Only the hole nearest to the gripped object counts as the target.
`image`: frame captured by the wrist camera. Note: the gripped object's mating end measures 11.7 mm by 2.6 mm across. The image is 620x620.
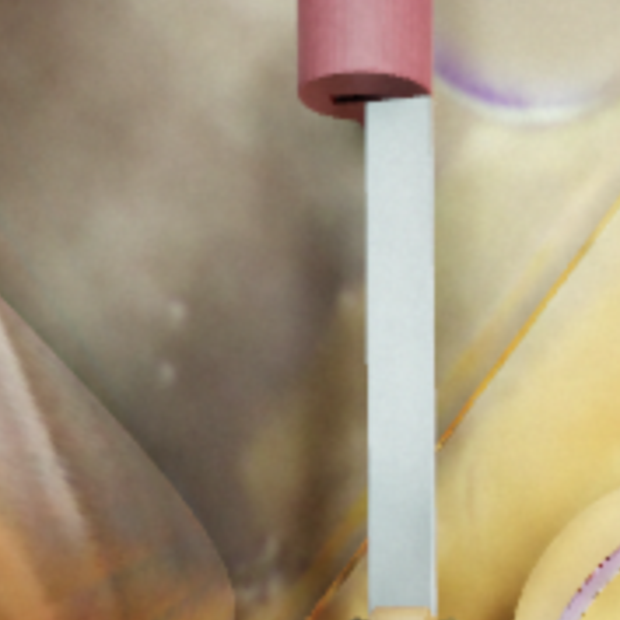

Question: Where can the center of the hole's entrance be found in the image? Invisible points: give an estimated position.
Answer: (365, 98)
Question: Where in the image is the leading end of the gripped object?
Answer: (399, 101)
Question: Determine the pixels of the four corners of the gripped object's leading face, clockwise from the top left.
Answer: (365, 101), (430, 94), (433, 102), (368, 108)
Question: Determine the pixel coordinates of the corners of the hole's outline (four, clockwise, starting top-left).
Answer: (328, 96), (398, 92), (401, 100), (333, 104)
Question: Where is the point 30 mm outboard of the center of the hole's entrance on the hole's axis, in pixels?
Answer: (364, 269)
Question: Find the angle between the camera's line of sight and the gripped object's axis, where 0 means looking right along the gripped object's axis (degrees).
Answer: 61
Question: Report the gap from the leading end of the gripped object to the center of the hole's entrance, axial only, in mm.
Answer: 2.2
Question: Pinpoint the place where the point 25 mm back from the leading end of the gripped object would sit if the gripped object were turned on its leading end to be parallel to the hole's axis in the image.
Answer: (398, 248)
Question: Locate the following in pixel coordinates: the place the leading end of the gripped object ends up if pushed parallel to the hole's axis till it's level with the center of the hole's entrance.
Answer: (399, 88)
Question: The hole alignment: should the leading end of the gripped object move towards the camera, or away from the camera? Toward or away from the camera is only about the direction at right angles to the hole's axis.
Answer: away
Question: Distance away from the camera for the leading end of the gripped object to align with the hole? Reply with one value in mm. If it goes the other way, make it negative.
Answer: 5.0
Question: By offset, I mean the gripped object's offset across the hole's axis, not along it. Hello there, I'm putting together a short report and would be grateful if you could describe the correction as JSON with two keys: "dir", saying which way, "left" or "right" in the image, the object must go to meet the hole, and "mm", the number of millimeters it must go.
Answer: {"dir": "left", "mm": 6.2}
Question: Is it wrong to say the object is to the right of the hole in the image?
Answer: No
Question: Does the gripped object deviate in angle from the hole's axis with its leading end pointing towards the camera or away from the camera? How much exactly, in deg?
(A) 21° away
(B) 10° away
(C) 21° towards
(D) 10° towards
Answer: B
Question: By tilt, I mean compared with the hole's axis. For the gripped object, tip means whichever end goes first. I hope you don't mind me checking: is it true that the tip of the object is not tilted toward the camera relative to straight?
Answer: Yes
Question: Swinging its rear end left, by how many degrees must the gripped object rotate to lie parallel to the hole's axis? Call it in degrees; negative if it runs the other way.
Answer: 0
